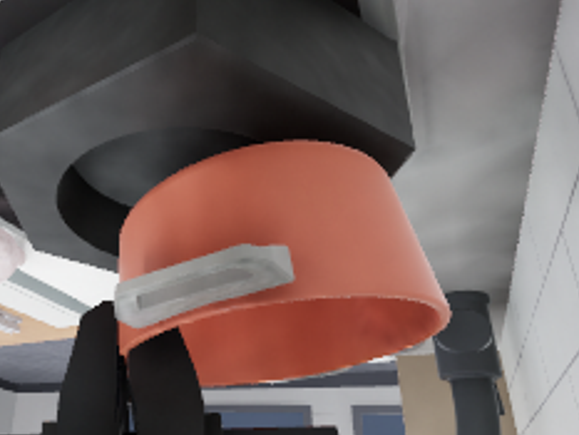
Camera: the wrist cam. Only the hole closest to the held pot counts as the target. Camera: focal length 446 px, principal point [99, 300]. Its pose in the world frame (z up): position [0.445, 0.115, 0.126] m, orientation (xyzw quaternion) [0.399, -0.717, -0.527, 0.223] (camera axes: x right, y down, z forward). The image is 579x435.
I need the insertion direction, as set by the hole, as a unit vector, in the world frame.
[0.00, 0.00, -1.00]
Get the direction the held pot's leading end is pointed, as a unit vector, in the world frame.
[0.06, 0.14, -0.99]
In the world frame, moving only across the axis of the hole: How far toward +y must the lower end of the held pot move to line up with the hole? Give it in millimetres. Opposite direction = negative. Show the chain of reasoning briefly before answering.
Move to the right ≈ -21.4 mm, along [-0.40, -0.92, 0.00]
Move away from the viewer ≈ 5.1 mm, along [-0.92, 0.40, 0.00]
y: -21.4 × -0.92 + 5.1 × 0.4 = 21.7 mm
So: 21.7
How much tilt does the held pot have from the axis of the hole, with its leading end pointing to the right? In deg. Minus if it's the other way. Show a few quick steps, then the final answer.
Leading end at [242, 222]
30 mm back along its center line: [260, 310]
If it were straight, that would be at [243, 311]
The difference has a component of 16.8 px to the right
At about 3.6 px/mm, that's 16.8 / 3.6 = 4.7 mm
Its tail end leans asin(4.7 / 30) = 9° that way, so its leading end points to the left
So: -9
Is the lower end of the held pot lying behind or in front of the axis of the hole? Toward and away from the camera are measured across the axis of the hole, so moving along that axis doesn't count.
in front
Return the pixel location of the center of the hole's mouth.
[176, 214]
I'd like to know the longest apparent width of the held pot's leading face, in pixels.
260
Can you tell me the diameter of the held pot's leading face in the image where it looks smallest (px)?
125
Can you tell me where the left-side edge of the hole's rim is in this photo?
[60, 217]
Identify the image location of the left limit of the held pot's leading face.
[124, 240]
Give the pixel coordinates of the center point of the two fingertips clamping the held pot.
[126, 314]
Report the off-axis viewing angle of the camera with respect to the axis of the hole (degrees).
58
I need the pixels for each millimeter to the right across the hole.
2.9
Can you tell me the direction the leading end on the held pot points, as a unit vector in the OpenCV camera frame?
[-0.05, -0.92, 0.38]
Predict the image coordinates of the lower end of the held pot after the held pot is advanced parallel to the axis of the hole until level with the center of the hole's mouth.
[242, 204]
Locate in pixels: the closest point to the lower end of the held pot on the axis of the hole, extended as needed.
[175, 231]
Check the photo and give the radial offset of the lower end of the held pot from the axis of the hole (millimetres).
22.0
